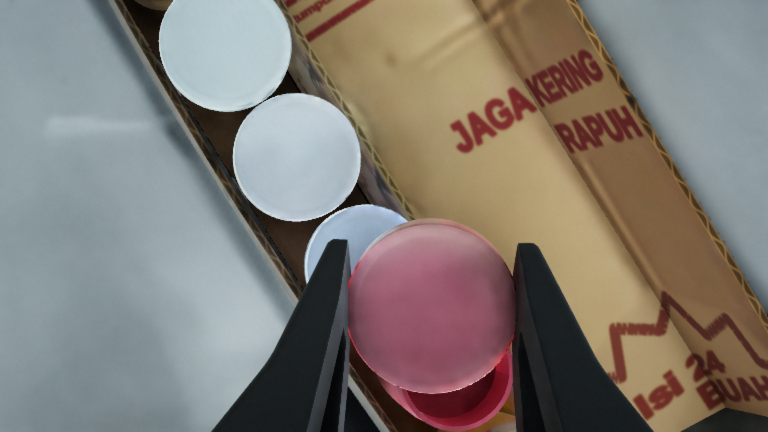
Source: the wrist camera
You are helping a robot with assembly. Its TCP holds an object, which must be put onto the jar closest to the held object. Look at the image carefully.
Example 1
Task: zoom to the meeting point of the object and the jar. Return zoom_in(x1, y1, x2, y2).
zoom_in(150, 42, 540, 432)
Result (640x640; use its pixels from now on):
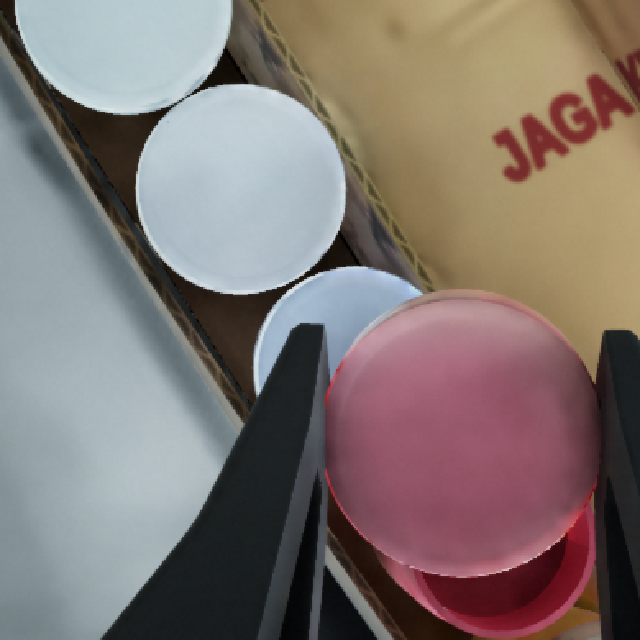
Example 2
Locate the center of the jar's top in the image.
(504, 541)
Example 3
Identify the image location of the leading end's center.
(461, 423)
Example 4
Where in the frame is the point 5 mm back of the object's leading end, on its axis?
(461, 432)
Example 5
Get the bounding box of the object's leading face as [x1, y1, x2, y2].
[326, 289, 597, 556]
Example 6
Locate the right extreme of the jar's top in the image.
(597, 538)
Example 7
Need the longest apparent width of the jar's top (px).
195 px
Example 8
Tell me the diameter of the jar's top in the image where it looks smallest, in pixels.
185 px
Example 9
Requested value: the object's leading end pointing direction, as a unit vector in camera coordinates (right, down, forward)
[0.05, -0.09, 0.99]
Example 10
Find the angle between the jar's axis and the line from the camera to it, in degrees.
17°
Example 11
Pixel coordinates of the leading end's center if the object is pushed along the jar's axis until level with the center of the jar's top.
(418, 413)
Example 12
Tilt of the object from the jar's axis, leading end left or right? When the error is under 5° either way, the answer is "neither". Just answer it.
Right
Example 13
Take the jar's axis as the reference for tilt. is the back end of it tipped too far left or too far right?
left
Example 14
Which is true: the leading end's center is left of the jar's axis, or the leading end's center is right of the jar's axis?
Left
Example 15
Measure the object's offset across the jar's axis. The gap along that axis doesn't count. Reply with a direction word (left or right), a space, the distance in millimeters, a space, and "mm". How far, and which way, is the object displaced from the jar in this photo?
left 11.3 mm
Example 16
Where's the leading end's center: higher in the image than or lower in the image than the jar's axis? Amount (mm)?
Higher, 16.5 mm
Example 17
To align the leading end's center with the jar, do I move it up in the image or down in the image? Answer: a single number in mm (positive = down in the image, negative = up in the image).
16.5
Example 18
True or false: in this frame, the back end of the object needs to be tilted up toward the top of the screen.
True
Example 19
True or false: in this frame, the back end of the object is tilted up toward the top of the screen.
False
